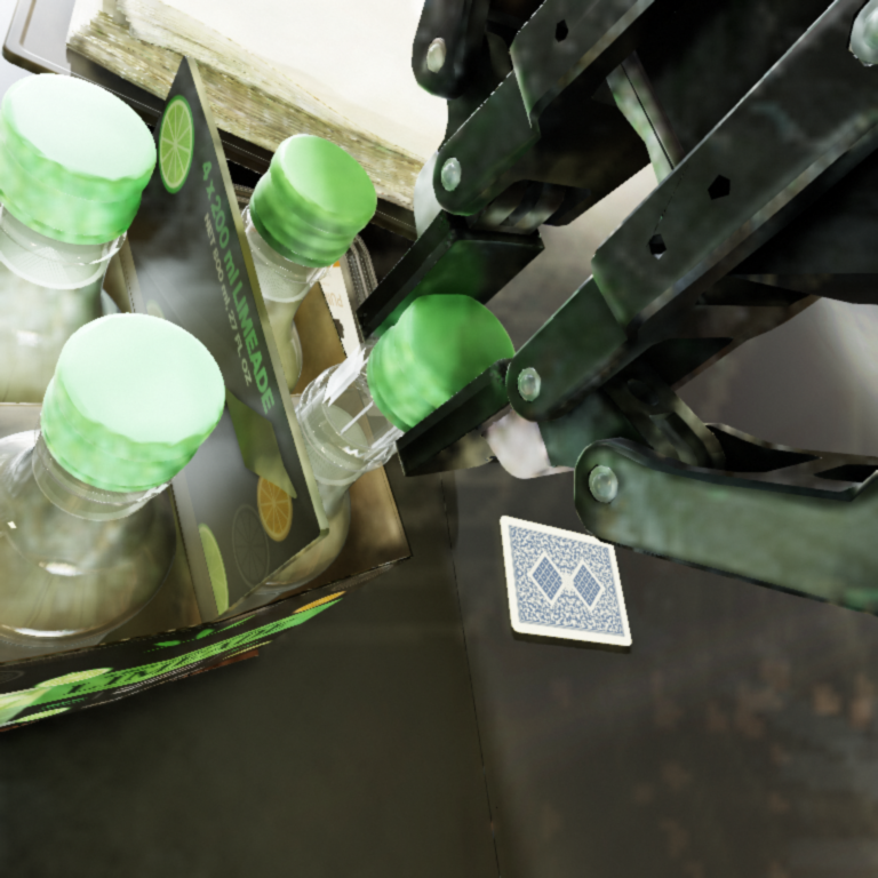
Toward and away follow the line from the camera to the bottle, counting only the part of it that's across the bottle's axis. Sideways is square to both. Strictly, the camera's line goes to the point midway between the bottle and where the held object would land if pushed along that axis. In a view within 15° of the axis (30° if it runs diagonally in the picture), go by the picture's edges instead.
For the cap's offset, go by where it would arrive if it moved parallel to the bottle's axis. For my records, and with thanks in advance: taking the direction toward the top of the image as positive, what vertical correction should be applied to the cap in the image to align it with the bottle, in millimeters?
+4.7 mm
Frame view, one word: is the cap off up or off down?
down
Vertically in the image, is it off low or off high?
Low
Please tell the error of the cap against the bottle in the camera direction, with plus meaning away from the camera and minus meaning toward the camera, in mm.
+1.0 mm
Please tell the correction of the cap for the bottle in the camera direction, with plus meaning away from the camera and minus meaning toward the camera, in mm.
-1.0 mm
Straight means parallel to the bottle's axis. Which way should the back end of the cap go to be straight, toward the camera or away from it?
Away from the camera, by 6°.
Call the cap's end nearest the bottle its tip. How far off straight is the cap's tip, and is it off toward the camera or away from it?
6°, away from the camera
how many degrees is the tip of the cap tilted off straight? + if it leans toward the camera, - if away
-6°
